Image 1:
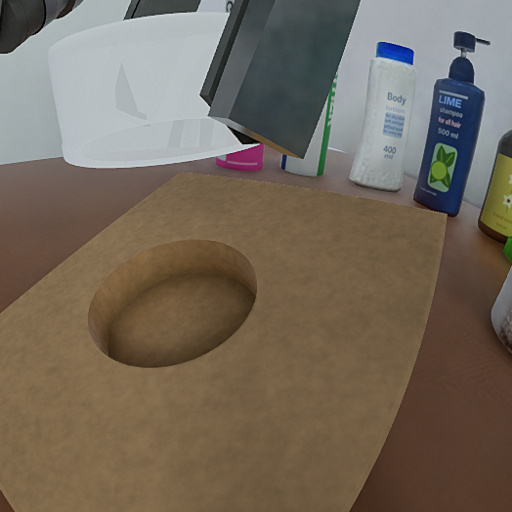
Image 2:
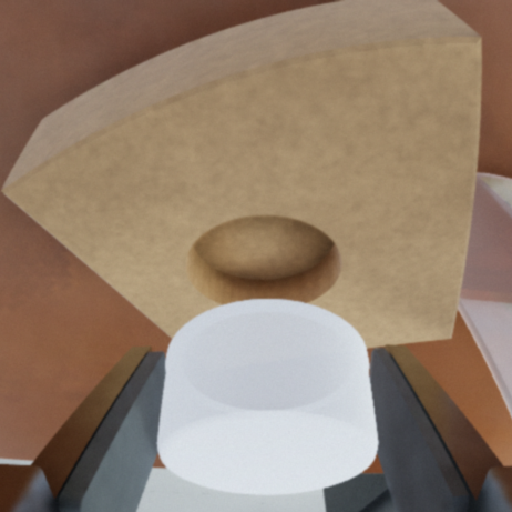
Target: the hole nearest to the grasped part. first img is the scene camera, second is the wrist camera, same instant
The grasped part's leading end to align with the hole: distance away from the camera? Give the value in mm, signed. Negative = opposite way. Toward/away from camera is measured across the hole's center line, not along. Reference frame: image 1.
-3.6
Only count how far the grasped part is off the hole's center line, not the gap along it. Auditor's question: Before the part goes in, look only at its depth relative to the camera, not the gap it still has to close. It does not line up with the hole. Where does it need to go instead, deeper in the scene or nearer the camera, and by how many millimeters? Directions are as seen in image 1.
Nearer the camera, 3.6 mm
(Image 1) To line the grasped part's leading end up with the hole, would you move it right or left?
left
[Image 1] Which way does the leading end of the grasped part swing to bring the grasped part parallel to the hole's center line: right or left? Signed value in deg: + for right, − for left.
9.7
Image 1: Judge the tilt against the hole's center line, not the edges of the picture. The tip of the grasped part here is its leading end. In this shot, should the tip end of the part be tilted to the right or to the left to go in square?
It should be tilted to the right.
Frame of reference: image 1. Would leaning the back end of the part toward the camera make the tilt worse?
No
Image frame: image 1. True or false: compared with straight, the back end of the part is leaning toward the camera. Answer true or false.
false
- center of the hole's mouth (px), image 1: (168, 293)
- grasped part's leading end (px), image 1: (168, 134)
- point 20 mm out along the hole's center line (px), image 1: (139, 222)
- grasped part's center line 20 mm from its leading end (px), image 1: (155, 31)
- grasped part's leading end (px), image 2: (267, 369)
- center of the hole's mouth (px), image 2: (263, 270)
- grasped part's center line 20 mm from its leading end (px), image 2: (267, 463)
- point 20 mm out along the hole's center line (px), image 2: (265, 335)
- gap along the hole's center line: 34.1 mm
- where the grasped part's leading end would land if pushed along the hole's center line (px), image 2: (264, 241)
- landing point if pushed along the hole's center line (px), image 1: (208, 268)
